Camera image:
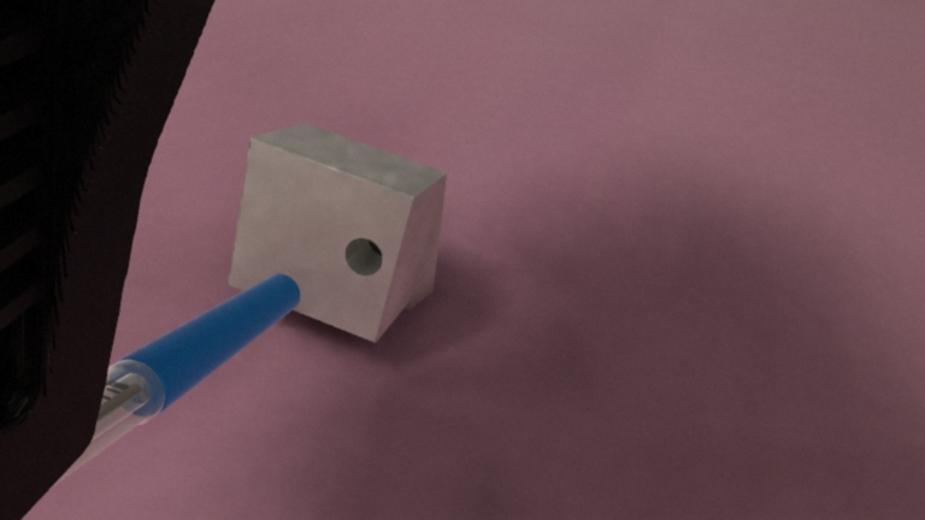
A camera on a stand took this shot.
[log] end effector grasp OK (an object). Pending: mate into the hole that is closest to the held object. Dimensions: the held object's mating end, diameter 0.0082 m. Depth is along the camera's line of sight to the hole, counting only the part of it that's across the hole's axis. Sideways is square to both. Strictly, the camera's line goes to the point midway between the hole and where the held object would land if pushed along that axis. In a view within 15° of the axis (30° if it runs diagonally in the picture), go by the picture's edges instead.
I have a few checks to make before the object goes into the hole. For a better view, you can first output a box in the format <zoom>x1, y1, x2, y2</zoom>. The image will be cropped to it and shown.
<zoom>240, 100, 470, 330</zoom>
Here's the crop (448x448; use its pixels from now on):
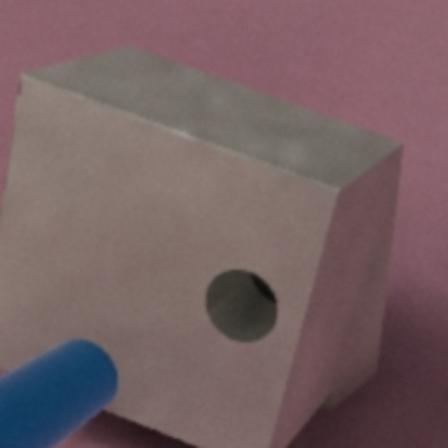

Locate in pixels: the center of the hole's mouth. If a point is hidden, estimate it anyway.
(241, 306)

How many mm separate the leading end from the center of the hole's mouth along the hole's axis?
27.6 mm

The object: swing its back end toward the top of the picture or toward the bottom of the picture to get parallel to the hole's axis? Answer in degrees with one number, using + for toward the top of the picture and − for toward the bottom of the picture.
-2

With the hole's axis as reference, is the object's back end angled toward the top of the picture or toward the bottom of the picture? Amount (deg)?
Up, 2°

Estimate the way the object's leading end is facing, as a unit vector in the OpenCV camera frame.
[0.21, -0.27, 0.94]

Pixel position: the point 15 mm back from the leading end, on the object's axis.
(5, 426)

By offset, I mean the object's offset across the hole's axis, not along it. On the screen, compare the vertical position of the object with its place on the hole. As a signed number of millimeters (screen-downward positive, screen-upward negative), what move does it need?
+4.7 mm

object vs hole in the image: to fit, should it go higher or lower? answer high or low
low

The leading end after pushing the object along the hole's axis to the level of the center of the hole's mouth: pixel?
(199, 290)

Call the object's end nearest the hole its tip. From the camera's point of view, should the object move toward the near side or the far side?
Toward the near side.

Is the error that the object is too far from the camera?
Yes

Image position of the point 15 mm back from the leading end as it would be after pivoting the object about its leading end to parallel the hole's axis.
(2, 435)

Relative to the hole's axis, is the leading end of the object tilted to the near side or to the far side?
Far side

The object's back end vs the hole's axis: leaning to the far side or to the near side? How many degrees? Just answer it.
Near side, 3°

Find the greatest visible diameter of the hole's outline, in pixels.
77 px

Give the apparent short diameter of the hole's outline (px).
67 px

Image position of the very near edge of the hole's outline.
(268, 285)

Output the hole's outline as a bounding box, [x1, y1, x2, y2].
[205, 269, 277, 342]

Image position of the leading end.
(86, 373)

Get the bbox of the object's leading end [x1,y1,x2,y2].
[51, 336, 121, 409]

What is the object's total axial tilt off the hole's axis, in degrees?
3°
